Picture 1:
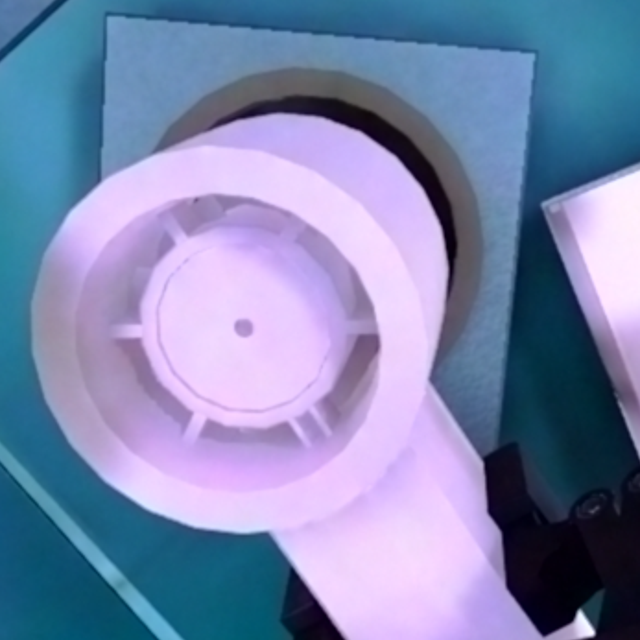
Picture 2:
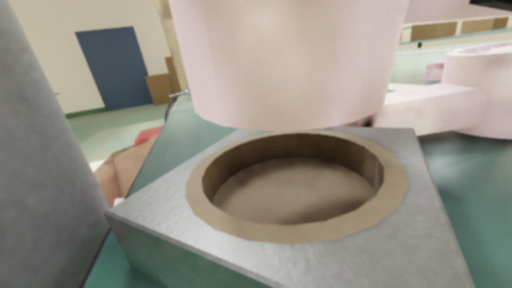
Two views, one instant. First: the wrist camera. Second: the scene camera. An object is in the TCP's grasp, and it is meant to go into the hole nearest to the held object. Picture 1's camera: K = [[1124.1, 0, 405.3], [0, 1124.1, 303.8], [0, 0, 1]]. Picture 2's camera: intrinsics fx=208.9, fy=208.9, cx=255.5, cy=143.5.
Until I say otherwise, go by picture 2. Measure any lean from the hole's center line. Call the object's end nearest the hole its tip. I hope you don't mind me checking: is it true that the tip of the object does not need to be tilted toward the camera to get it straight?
No

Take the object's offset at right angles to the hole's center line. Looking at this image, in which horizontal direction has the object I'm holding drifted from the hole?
To the right.

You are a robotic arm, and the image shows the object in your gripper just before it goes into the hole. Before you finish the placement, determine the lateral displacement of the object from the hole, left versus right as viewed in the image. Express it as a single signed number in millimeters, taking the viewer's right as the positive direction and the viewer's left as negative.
+1 mm

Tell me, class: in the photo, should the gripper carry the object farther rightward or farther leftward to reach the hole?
It should carry it farther leftward.

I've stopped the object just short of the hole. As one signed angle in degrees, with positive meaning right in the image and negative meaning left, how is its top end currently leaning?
4.3°

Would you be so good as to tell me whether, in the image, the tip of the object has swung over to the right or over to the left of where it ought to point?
It has swung 4.3° over to the left.

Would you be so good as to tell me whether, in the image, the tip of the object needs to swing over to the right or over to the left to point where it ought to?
It needs to swing 4.3° over to the right.
